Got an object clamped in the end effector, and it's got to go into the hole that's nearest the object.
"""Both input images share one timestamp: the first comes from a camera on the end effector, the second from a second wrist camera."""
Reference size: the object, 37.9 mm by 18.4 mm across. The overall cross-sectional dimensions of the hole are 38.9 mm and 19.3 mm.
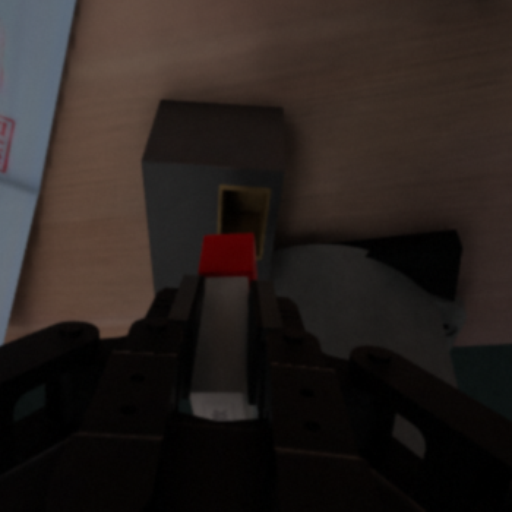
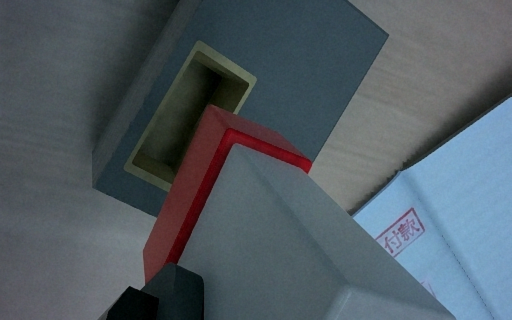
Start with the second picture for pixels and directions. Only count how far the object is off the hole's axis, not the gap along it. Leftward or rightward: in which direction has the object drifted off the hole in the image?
Leftward
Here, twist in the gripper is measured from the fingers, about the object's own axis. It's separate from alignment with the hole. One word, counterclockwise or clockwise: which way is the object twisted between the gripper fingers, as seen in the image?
counterclockwise
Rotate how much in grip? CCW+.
-9°
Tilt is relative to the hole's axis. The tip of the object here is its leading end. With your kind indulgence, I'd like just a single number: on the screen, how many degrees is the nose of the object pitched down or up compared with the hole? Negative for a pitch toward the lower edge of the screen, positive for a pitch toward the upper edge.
+5°
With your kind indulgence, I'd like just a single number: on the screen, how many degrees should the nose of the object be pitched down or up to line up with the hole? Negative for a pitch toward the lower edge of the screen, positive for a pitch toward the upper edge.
-5°
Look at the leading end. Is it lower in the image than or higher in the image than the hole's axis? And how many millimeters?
10.0 mm lower
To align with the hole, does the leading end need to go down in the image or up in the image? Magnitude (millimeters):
10.0 mm up
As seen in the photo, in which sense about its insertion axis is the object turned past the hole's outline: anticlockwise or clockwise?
anticlockwise
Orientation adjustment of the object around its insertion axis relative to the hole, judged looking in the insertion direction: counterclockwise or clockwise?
clockwise
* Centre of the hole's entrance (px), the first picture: (241, 224)
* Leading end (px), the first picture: (233, 272)
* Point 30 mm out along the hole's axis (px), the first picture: (238, 274)
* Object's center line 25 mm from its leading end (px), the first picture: (229, 320)
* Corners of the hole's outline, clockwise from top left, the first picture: (221, 189), (267, 192), (259, 256), (219, 253)
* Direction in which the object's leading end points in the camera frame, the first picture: [0.07, -0.63, 0.78]
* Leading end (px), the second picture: (210, 192)
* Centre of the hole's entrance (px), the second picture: (191, 122)
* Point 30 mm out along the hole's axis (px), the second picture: (216, 141)
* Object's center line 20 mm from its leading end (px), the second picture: (229, 233)
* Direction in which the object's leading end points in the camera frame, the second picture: [-0.26, -0.32, 0.91]
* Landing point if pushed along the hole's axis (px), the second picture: (180, 156)
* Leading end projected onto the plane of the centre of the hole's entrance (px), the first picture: (238, 207)
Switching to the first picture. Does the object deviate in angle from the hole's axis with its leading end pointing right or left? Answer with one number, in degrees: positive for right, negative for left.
0
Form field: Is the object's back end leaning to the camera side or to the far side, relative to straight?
The back end leans 6° to the camera side.
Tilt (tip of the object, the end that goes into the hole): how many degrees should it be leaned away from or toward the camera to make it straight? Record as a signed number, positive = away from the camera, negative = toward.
-6°
